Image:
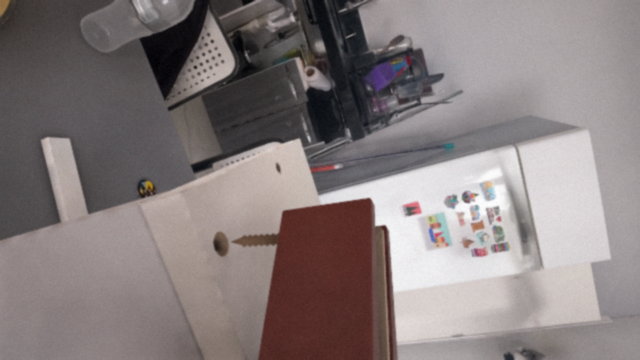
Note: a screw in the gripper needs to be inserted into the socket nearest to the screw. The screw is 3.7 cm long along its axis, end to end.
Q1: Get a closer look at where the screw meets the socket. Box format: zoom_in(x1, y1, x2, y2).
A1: zoom_in(190, 180, 320, 310)
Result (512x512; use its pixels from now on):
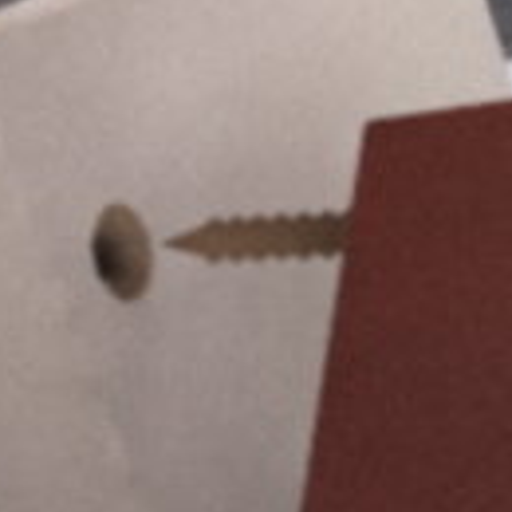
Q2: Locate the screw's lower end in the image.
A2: (158, 243)
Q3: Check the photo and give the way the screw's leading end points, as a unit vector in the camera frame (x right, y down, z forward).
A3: [-0.94, 0.10, 0.32]
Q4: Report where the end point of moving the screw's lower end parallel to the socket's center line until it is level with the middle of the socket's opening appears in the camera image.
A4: (92, 258)
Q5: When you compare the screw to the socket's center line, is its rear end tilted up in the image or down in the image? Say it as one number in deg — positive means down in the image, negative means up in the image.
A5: 8
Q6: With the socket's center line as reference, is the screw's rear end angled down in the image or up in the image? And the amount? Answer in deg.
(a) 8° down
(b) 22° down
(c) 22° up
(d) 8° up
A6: a
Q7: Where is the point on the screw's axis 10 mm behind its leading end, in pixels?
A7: (280, 237)
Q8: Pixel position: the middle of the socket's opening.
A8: (123, 252)
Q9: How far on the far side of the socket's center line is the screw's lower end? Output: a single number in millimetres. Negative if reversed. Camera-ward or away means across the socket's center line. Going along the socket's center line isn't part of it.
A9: -3.9
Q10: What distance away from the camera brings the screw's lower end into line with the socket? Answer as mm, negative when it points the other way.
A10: 3.9
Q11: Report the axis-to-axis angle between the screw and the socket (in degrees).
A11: 8°
